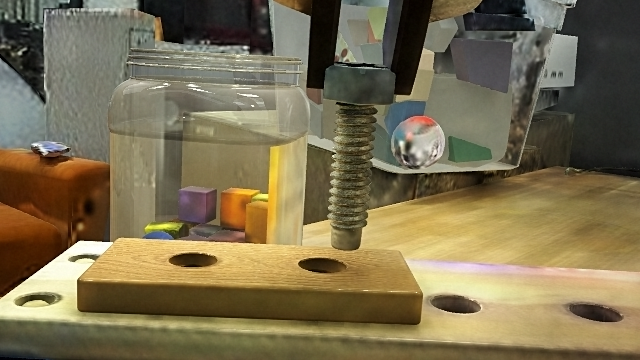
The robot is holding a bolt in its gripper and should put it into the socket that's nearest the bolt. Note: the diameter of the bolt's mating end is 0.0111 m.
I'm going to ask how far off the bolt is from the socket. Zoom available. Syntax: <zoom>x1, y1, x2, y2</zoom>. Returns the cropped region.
<zoom>230, 150, 430, 350</zoom>
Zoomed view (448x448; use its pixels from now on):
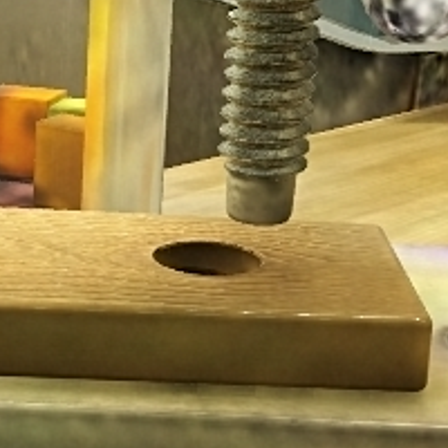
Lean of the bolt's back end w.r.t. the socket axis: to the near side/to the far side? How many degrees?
near side, 4°
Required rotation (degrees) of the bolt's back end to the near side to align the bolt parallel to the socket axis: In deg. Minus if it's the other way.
-4
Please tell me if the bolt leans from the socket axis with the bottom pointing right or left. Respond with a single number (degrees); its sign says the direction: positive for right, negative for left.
-1
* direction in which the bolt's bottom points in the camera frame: [-0.07, 0.97, 0.25]
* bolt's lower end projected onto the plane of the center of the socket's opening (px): [255, 258]
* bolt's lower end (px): [258, 216]
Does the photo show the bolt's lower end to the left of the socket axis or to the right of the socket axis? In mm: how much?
right, 6.0 mm
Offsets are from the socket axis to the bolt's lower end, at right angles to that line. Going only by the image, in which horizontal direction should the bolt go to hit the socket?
Leftward
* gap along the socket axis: 5.6 mm
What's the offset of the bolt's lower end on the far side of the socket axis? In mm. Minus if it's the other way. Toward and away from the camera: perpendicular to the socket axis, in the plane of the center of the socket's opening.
+0.7
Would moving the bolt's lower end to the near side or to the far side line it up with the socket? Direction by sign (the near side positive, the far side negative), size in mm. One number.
+0.7
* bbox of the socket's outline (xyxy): [154, 241, 261, 274]
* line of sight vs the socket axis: 73°
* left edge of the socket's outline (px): [154, 254]
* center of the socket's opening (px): [208, 257]
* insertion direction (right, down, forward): [-0.06, 0.98, 0.18]
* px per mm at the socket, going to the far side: 2.4
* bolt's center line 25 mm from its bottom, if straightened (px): [270, 20]
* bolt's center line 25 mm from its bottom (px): [274, 23]
